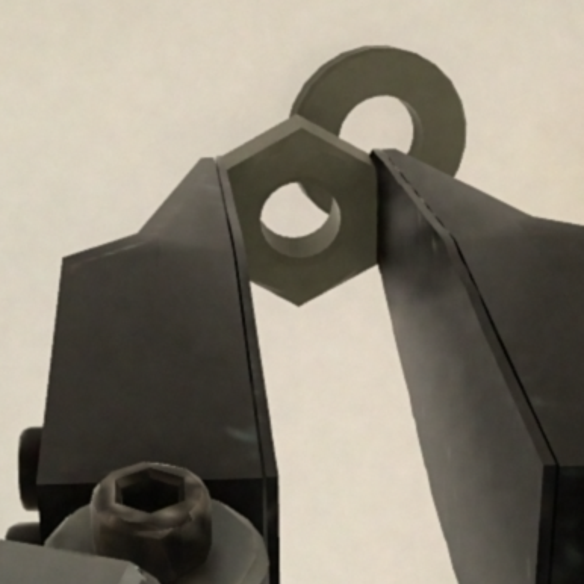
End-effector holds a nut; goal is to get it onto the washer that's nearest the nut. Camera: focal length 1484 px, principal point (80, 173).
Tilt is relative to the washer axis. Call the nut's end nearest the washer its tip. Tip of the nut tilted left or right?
Right
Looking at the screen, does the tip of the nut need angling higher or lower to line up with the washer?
Lower
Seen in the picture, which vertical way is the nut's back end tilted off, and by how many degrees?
Down, 4°
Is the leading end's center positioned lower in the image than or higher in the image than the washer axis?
Lower
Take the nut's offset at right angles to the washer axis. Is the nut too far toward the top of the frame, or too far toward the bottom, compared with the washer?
Too far toward the bottom
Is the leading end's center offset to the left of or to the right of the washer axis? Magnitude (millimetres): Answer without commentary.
Left, 10.8 mm
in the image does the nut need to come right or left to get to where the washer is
right
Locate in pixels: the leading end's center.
(293, 199)
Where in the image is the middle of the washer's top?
(381, 139)
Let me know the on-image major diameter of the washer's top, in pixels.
185 px
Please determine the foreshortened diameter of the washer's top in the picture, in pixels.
169 px
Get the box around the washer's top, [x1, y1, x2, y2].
[292, 47, 468, 228]
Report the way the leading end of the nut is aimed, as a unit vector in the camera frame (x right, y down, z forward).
[0.04, -0.28, 0.96]
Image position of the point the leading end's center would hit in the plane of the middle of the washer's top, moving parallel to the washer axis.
(270, 181)
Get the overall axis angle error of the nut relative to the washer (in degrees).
12°
